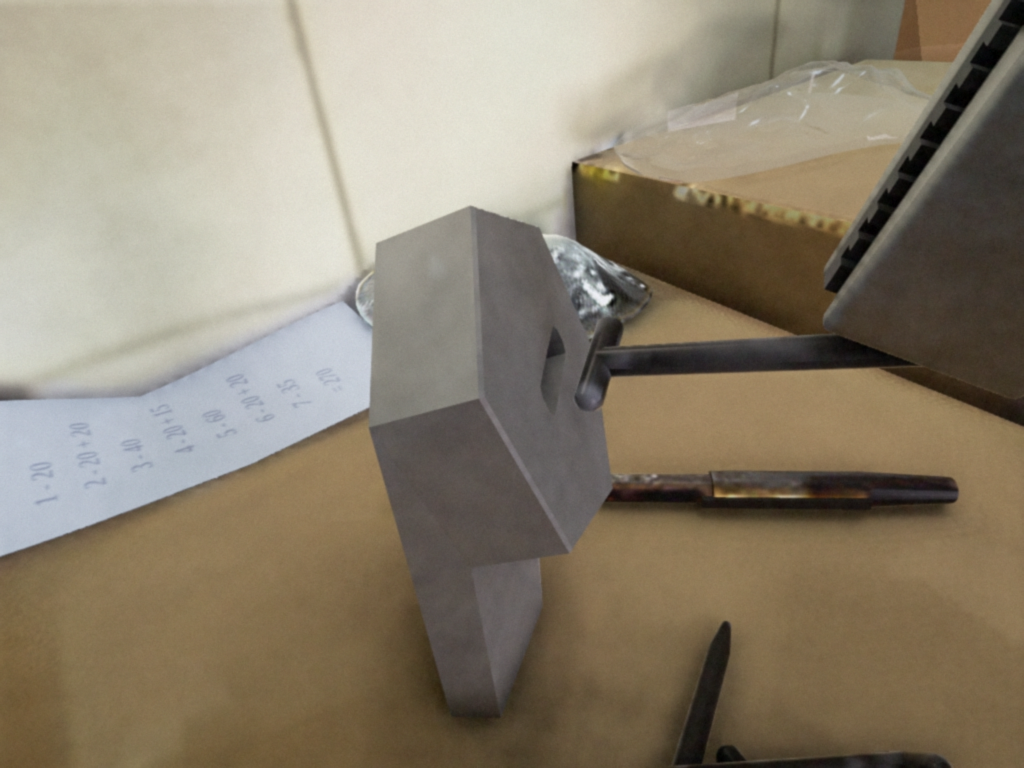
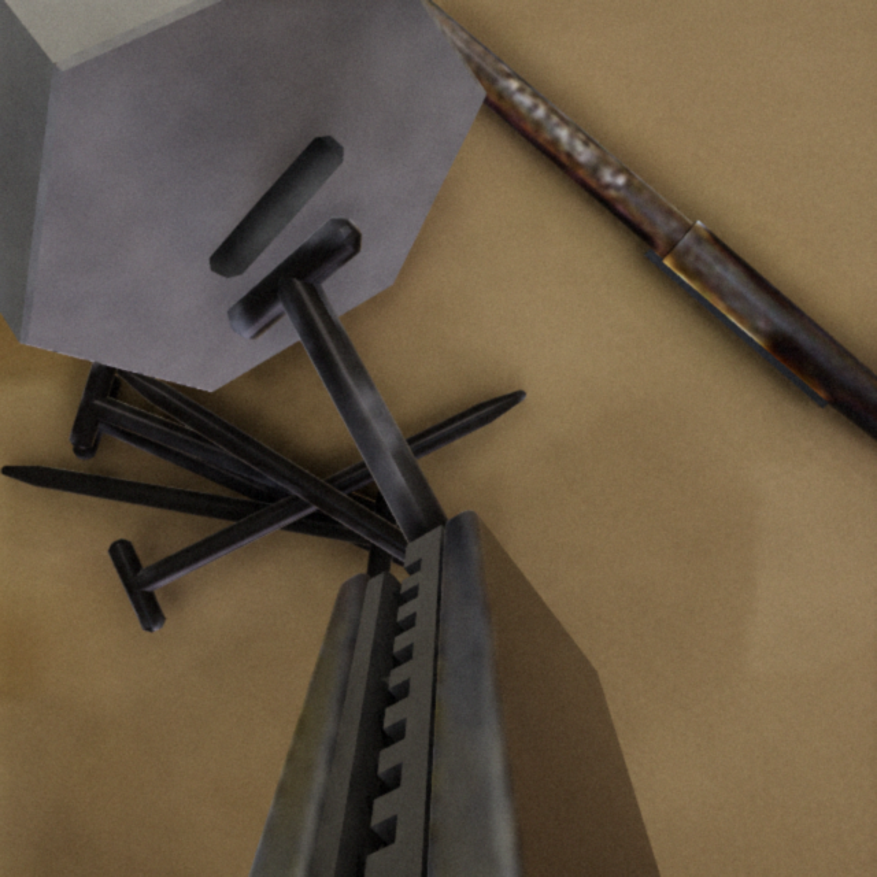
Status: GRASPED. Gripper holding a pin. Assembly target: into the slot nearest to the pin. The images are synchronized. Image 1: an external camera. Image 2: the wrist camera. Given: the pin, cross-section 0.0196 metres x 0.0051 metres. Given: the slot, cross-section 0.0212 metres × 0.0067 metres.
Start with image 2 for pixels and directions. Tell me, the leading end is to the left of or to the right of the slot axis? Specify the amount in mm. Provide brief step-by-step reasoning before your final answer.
Leading end at (284, 263), slot at (276, 209)
Gap along the axis ≈ 6.9 mm
Pushed straight in, it lands at (252, 225)
Its miss has a component of 28.6 px left
Scale that way ≈ 8.48 px/mm
Offset = 28.6 / 8.48 = 3.4 mm
Answer: Left, 3.4 mm
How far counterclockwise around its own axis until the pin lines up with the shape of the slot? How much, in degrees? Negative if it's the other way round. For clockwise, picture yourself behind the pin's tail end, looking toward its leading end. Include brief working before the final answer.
Across its leading end, its midline runs from (229, 312) to (344, 210)
Matched to the slot, that would run from (220, 310) to (351, 213)
So it's rolled about 9° counterclockwise
Answer: -9
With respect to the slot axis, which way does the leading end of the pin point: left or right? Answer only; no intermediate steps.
Right
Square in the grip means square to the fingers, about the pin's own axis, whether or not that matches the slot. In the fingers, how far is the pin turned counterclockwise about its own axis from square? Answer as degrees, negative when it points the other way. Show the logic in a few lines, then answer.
Across its leading end, its midline runs from (229, 312) to (344, 210)
Square in the fingers, that would run from (219, 310) to (351, 213)
So it's rolled about 10° counterclockwise
Answer: 10
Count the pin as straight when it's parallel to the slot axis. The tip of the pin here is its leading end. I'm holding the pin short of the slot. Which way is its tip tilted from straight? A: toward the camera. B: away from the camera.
A
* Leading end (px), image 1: (586, 363)
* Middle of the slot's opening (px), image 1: (554, 368)
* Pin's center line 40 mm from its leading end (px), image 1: (859, 350)
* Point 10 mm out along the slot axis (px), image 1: (607, 353)
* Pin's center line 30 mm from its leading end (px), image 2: (406, 490)
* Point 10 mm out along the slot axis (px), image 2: (323, 264)
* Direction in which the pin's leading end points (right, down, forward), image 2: [-0.48, -0.86, 0.19]
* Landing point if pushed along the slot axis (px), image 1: (549, 373)
